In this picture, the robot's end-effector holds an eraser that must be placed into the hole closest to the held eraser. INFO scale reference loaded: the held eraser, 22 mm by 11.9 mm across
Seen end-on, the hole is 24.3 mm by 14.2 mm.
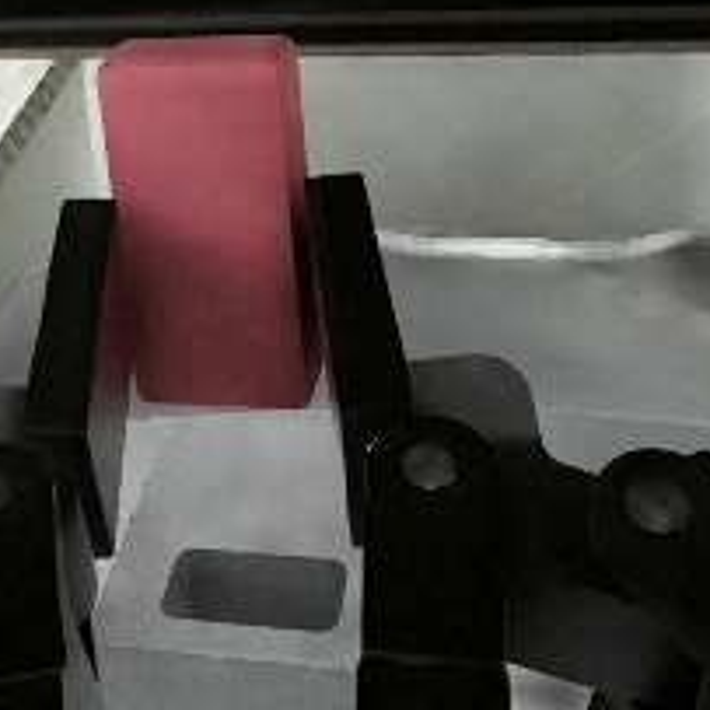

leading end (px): [232, 388]
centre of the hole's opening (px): [254, 588]
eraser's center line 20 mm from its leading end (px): [215, 239]
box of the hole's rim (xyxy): [156, 546, 350, 634]
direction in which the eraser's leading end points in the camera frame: [0.12, 0.95, 0.29]
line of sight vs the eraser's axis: 60.9°
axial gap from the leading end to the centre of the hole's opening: 36.5 mm
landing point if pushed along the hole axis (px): [256, 622]
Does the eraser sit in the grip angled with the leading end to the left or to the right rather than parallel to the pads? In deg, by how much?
0.1° left
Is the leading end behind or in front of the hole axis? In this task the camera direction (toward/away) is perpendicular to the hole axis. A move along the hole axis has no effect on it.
in front
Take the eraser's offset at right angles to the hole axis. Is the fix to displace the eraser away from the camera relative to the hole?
Yes
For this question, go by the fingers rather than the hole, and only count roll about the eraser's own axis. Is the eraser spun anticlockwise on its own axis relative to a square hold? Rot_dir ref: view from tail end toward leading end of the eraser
no
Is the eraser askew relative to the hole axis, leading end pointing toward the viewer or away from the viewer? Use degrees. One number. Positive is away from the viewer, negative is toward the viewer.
-4.1
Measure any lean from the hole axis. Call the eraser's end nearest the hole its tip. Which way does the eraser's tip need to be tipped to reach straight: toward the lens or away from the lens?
Away from the lens, by 4.1°.
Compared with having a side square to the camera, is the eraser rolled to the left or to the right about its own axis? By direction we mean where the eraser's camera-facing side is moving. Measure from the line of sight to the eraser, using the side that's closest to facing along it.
left
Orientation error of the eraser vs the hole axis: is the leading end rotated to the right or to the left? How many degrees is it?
0.2° right
